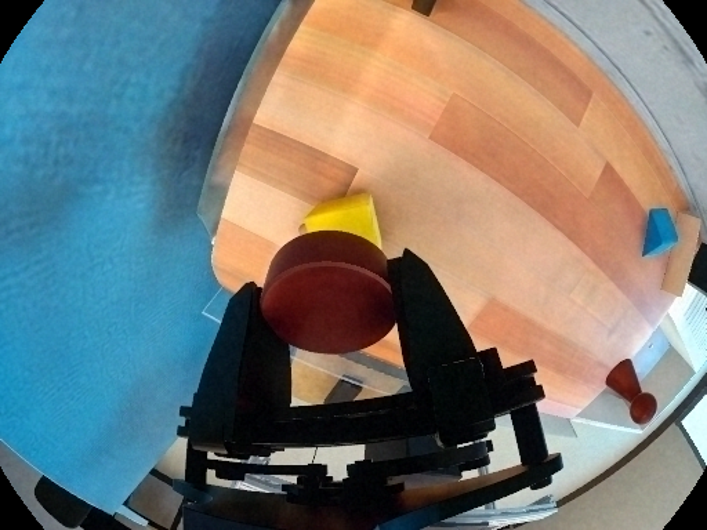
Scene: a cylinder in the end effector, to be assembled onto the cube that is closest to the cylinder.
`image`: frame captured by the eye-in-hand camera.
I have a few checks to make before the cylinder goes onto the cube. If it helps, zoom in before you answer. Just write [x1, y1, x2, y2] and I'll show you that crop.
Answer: [190, 190, 430, 430]
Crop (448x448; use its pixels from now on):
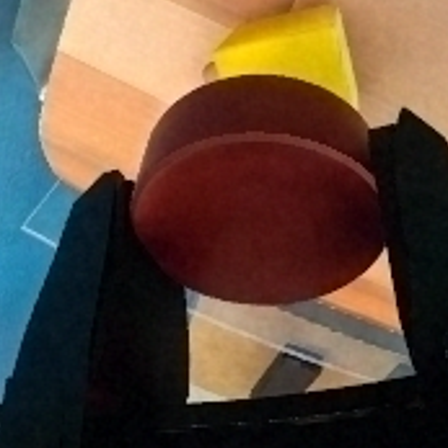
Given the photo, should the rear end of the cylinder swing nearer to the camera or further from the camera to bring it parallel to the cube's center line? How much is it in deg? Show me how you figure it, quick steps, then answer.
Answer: Leading end at x=263, y=168
10 mm back along its center line: x=261, y=209
If it were straight, that would be at x=253, y=196
The difference has a component of 10.4 px further from the camera
At about 5.04 px/mm, that's 10.4 / 5.04 = 2.1 mm
Its rear end leans asin(2.1 / 10) = 12° that way, so its leading end points nearer to the camera
So: 12° nearer
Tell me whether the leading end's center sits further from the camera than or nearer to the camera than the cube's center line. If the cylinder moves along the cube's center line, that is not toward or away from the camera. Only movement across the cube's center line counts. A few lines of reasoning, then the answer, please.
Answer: Leading end at x=263, y=168, cube at x=285, y=94
Gap along the axis ≈ 33.5 mm
Pushed straight on, it lands at x=285, y=102
Its miss has a component of 7.9 px further from the camera
Scale that way ≈ 3.91 px/mm
Offset = 7.9 / 3.91 = 2.0 mm
So: Further
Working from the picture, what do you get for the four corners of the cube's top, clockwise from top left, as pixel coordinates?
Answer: x=210, y=50, x=333, y=23, x=359, y=138, x=243, y=158
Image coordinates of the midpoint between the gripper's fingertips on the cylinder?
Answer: x=260, y=182
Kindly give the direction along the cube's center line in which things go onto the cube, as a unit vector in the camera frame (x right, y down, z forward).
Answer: [0.08, -0.42, 0.91]
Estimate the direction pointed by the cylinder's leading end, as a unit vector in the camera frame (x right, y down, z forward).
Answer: [-0.03, -0.64, 0.77]
